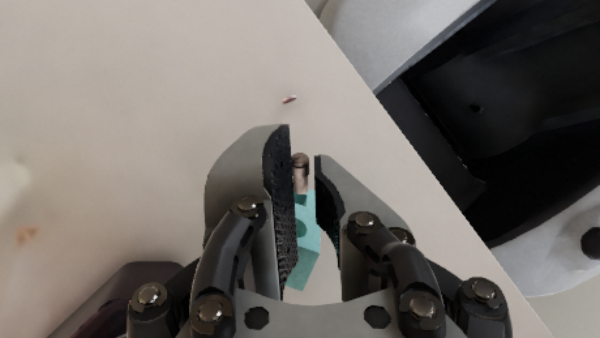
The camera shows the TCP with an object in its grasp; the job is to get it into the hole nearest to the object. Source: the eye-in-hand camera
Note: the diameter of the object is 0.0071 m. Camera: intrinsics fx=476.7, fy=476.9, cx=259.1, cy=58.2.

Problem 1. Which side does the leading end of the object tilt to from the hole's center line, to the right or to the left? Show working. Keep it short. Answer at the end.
Leading end at (301, 190)
10 mm back along its center line: (300, 170)
If it were straight, that would be at (308, 170)
The difference has a component of 8.3 px to the left
At about 2.66 px/mm, that's 8.3 / 2.66 = 3.1 mm
Its tail end leans asin(3.1 / 10) = 18° that way, so its leading end points to the right
Final answer: Right

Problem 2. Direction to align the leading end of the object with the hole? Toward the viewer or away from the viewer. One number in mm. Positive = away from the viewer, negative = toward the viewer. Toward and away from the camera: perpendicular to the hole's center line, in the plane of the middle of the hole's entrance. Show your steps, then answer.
Leading end at (301, 190), hole at (294, 227)
Gap along the axis ≈ 20.4 mm
Pushed straight in, it lands at (286, 228)
Its miss has a component of 4.3 px toward the viewer
Scale that way ≈ 1.71 px/mm
Offset = 4.3 / 1.71 = 2.5 mm
Final answer: 2.5
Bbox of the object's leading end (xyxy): [293, 185, 308, 195]
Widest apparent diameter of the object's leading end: 15 px
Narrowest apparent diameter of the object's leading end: 10 px
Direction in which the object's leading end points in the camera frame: [0.08, 0.90, 0.43]
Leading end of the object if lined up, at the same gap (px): (309, 189)
